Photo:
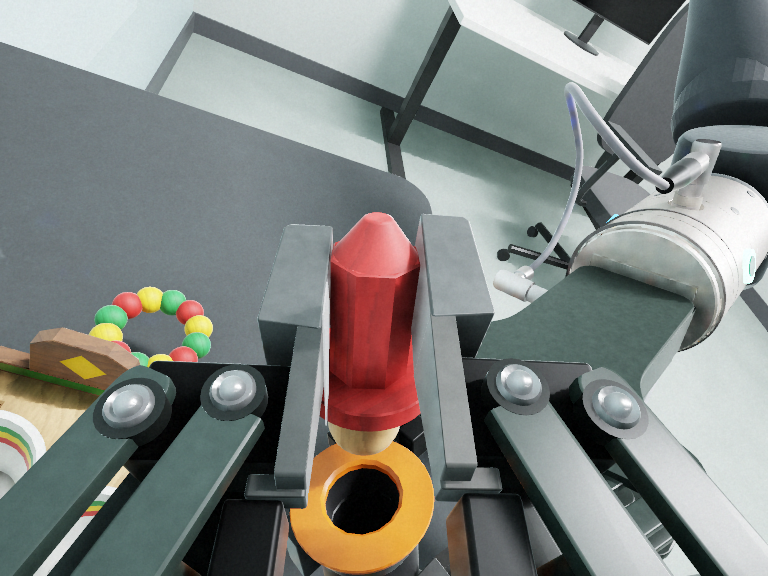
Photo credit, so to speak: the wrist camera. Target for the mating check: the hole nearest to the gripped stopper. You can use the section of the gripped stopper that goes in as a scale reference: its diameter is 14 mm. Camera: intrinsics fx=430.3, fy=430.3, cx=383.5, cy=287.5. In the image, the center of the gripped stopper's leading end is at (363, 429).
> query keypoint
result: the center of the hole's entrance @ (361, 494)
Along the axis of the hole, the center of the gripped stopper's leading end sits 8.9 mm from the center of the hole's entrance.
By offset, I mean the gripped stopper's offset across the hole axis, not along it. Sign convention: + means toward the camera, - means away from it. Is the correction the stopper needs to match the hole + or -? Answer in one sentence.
The correction is +.

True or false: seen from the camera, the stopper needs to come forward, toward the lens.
True

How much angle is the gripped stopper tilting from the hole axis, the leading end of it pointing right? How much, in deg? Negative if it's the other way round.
-7

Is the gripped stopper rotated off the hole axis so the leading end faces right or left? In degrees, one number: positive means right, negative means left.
-7

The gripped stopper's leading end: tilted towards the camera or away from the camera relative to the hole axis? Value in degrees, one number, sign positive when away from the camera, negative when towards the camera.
3

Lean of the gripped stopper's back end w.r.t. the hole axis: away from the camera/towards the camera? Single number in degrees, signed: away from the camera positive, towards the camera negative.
-3
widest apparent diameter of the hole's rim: 77 px
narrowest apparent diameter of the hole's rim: 69 px
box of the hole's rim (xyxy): [323, 461, 400, 532]
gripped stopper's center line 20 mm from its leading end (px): (368, 352)
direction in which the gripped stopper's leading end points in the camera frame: [-0.07, 0.84, 0.54]
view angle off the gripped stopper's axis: 39°
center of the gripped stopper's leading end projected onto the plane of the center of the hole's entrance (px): (367, 458)
